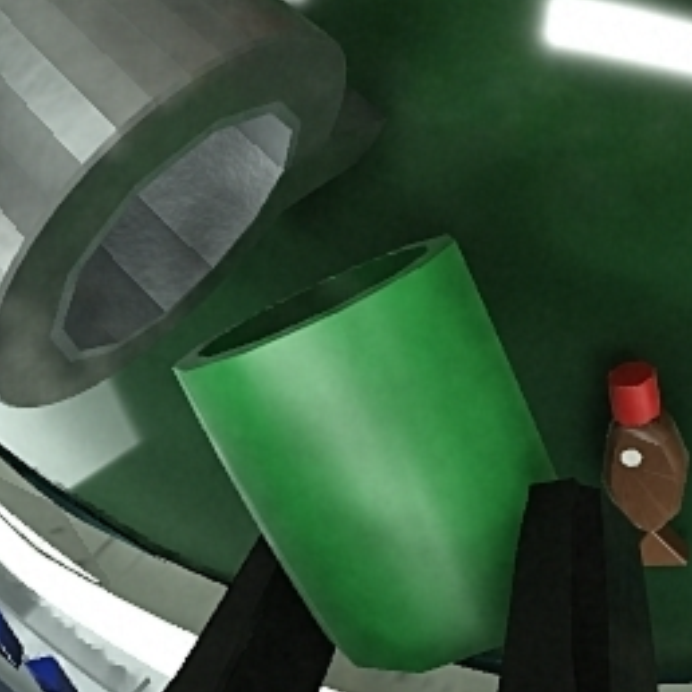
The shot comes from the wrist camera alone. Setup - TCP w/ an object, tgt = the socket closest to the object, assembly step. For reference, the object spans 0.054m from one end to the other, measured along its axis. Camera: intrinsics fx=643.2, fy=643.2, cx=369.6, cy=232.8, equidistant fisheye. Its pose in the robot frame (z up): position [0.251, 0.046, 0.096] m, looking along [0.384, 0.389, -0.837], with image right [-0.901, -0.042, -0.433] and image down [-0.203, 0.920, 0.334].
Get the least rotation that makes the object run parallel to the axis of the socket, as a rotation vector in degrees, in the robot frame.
[-3, -4, 25]
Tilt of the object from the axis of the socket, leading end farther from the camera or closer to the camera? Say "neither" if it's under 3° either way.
closer
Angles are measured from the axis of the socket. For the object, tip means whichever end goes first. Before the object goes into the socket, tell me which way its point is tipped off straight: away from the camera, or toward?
Toward
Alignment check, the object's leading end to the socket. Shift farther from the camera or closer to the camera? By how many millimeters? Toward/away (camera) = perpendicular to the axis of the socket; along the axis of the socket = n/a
closer, 2 mm
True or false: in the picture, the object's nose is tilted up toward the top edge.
True
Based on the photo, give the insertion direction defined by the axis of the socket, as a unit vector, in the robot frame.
[0.85, -0.53, 0.00]
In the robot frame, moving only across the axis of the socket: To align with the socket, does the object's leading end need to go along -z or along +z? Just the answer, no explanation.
+z
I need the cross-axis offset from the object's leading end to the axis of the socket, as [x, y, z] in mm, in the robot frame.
[1.9, 3.2, 5.9]
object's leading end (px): (312, 299)
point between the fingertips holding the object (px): (438, 481)
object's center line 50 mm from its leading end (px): (441, 559)
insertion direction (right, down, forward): [-0.74, -0.66, 0.12]
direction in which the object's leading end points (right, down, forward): [-0.42, -0.91, -0.05]
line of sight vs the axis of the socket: 71°
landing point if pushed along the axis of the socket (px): (216, 210)
